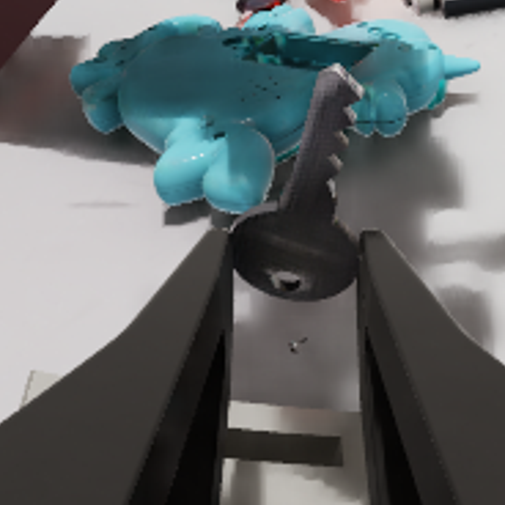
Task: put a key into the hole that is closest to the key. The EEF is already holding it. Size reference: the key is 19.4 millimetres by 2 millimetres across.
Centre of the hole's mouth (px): (276, 447)
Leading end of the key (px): (282, 293)
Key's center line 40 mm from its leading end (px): (336, 83)
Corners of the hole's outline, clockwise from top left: (210, 425), (341, 436), (343, 467), (208, 456)
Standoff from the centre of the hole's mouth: 40.0 mm
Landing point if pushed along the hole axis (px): (250, 438)
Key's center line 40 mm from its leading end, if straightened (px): (331, 65)

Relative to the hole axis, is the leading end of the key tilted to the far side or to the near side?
Far side

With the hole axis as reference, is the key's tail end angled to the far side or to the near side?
Near side

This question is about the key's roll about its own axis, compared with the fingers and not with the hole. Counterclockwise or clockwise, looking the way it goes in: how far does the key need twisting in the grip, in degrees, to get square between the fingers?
counterclockwise, 9 degrees

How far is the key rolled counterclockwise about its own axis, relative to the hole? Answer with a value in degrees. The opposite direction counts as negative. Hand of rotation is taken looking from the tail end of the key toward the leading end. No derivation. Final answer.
-9

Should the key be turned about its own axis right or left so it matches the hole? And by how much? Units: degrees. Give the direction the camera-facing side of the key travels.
Right, 9°

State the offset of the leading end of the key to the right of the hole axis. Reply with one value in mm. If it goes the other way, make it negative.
-5.1
